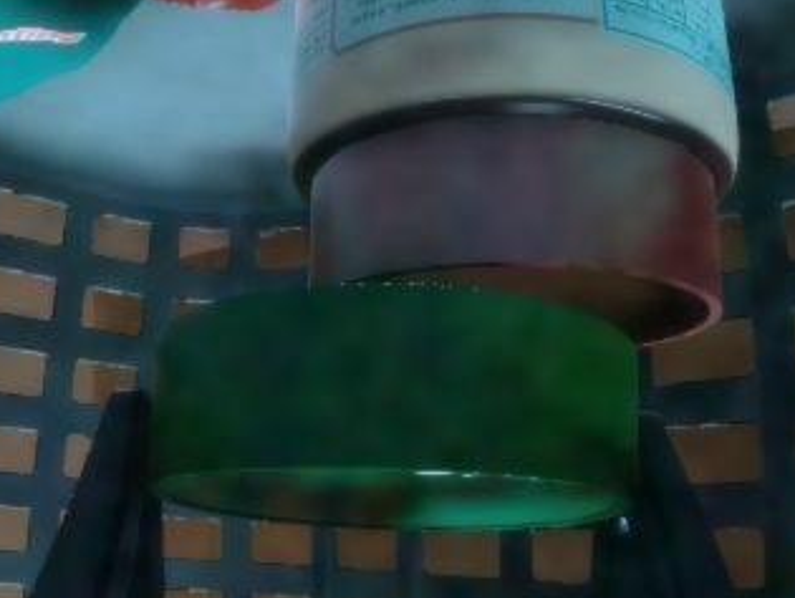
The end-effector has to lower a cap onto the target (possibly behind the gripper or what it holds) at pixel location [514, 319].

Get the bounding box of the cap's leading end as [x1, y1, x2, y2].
[157, 282, 636, 413]
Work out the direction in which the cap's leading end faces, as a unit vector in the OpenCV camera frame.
[0.04, -0.96, 0.27]
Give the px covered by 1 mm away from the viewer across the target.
1.6
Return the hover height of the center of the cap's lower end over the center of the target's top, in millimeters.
6.7 mm
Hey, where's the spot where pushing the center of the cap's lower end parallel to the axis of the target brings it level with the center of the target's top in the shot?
(397, 316)
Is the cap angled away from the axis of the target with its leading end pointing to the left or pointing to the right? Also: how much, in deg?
Left, 0.2 degrees
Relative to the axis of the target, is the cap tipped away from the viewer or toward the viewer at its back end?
Toward
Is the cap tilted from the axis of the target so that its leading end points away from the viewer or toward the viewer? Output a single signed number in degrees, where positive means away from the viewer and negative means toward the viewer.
5.3
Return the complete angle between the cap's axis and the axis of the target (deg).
5.3 degrees
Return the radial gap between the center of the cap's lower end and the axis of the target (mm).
16.7 mm
